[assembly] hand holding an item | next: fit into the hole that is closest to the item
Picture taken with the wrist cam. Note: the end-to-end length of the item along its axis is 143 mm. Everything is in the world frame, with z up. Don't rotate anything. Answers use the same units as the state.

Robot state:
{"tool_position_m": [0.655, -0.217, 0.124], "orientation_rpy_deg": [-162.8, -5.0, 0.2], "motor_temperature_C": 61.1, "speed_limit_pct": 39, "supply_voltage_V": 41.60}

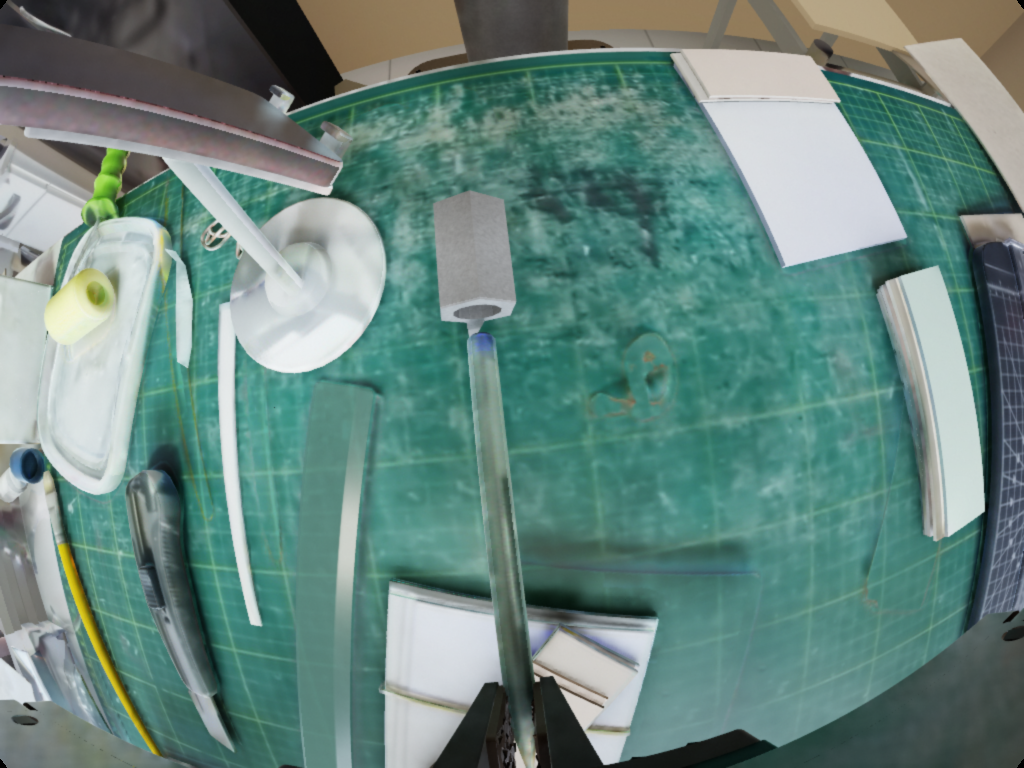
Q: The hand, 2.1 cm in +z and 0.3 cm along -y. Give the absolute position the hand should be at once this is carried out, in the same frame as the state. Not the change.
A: [0.655, -0.220, 0.145]
